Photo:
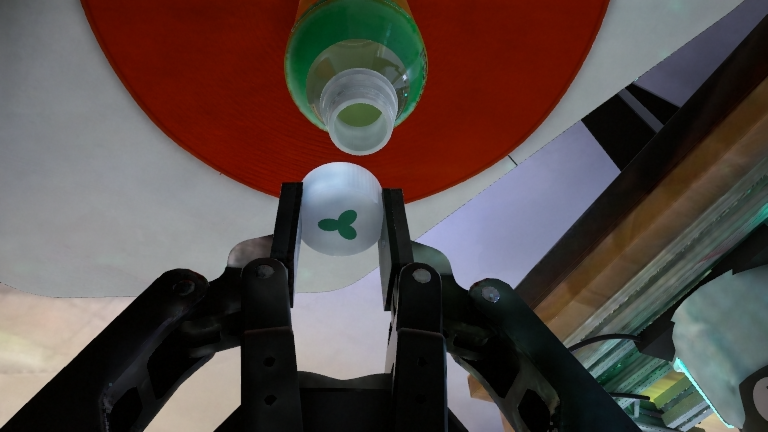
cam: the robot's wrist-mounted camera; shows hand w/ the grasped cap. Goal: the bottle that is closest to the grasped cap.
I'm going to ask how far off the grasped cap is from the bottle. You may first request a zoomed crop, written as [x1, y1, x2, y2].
[250, 20, 470, 240]
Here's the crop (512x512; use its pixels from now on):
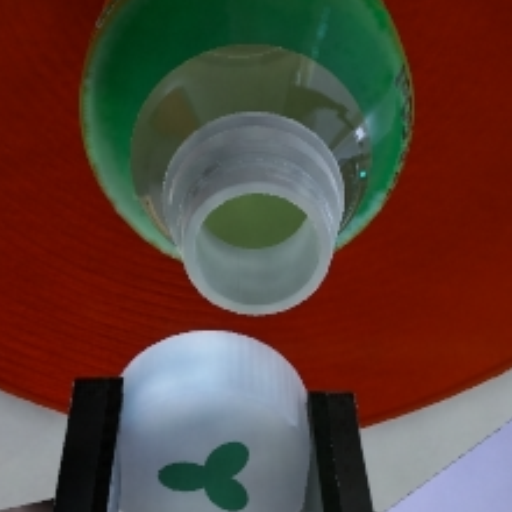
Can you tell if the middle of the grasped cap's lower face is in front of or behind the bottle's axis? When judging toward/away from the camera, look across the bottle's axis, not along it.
Behind
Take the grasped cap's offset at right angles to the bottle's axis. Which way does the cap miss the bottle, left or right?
left
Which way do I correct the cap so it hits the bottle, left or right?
right
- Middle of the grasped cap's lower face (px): (210, 411)
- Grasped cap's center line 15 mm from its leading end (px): (210, 472)
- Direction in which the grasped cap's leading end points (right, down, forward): [-0.07, -0.61, 0.79]
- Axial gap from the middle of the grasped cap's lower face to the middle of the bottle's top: 28.7 mm
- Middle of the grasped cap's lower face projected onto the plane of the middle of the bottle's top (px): (210, 314)
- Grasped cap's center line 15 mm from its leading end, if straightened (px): (210, 472)
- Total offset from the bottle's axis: 14.6 mm
